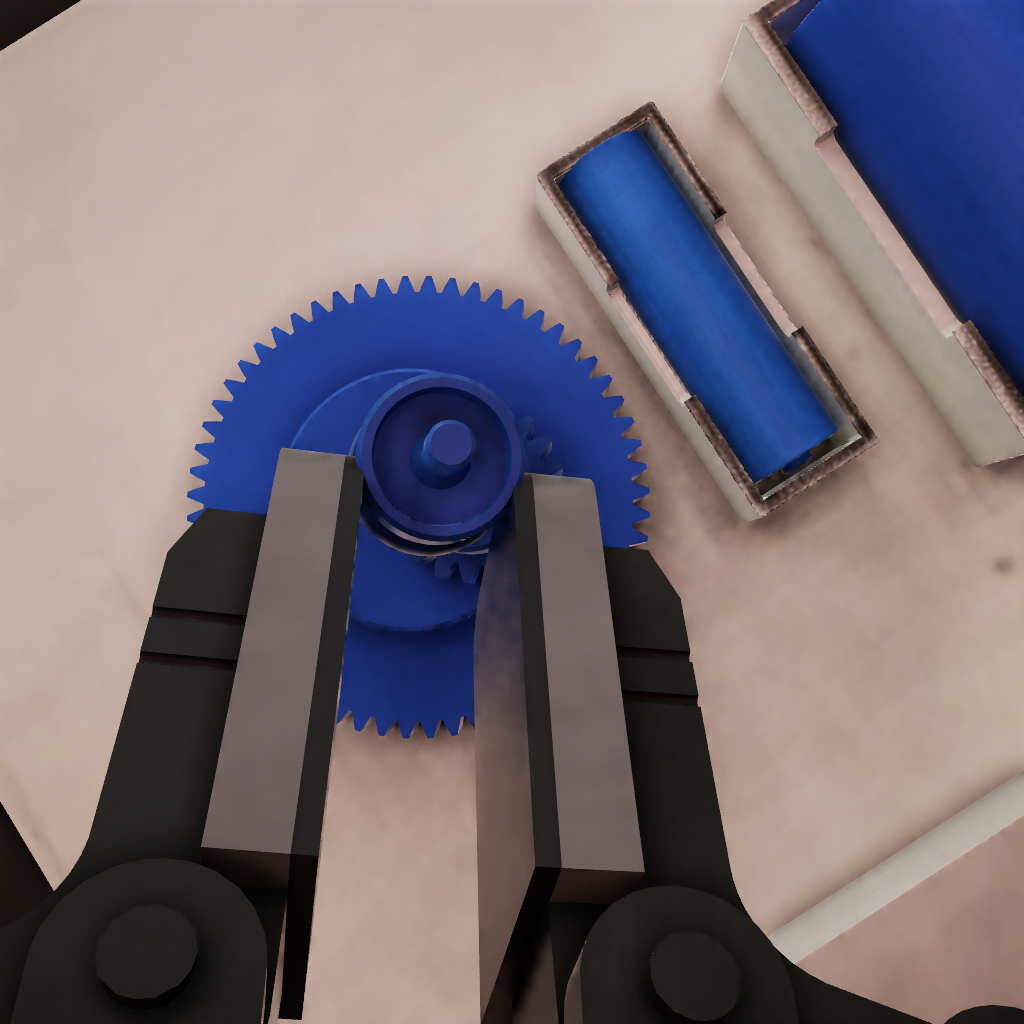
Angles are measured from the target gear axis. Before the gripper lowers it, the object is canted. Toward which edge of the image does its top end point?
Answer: Right
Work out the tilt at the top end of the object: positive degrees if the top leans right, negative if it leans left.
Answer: +9.6°
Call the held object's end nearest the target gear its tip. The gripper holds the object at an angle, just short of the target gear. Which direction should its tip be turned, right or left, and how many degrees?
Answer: Right, 9.6 degrees
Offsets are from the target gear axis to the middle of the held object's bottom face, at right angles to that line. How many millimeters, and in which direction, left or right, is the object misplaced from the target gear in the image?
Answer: 2.1 mm, left
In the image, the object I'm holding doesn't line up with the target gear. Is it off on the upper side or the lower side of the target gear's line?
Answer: lower
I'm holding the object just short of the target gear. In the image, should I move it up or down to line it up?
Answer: up
